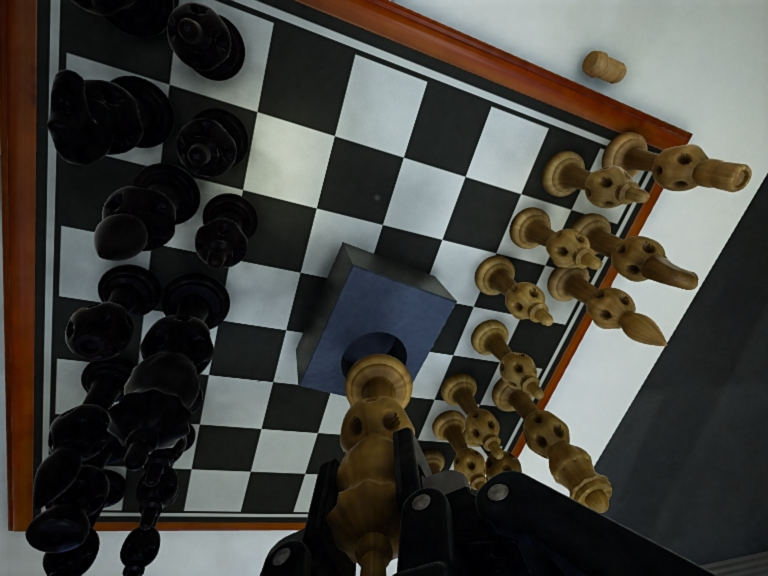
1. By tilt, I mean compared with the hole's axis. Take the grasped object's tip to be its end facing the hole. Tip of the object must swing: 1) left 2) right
1
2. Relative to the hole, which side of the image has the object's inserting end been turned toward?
Right
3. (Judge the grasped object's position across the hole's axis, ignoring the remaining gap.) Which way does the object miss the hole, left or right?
left
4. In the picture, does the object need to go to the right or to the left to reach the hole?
It needs to go to the right.
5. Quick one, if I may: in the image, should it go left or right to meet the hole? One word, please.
right
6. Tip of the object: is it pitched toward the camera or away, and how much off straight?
Away, 17°
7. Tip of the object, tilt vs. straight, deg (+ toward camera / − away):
-17°
